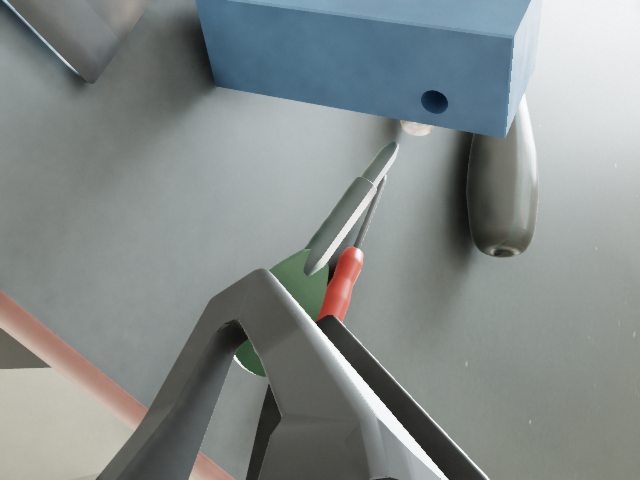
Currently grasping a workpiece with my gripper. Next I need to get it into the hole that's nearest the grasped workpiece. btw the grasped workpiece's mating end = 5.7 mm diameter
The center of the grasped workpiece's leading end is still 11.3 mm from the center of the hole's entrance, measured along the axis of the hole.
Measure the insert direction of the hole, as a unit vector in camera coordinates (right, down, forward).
[0.40, -0.69, 0.61]
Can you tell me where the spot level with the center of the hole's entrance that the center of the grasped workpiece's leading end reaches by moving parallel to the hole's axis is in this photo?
(412, 114)
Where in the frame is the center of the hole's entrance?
(434, 102)
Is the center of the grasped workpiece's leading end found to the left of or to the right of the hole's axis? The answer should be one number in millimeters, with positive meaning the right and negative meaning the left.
-3
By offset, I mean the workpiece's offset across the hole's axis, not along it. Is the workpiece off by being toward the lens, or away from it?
Away from the lens, 6 mm.
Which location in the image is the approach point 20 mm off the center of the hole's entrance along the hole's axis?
(405, 156)
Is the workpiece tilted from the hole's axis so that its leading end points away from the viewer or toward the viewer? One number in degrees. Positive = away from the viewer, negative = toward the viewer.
-19
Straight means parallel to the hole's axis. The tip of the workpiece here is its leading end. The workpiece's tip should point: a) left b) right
a
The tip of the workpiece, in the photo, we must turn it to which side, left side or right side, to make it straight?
left
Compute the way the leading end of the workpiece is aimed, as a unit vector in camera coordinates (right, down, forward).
[0.56, -0.77, 0.31]
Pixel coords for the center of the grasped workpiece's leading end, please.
(395, 143)
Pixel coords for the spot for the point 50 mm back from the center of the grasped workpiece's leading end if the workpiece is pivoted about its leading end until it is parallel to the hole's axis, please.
(304, 305)
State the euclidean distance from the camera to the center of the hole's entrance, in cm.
18.1 cm
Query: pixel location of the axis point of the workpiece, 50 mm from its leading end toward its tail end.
(267, 318)
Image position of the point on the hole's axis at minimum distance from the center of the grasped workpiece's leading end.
(418, 131)
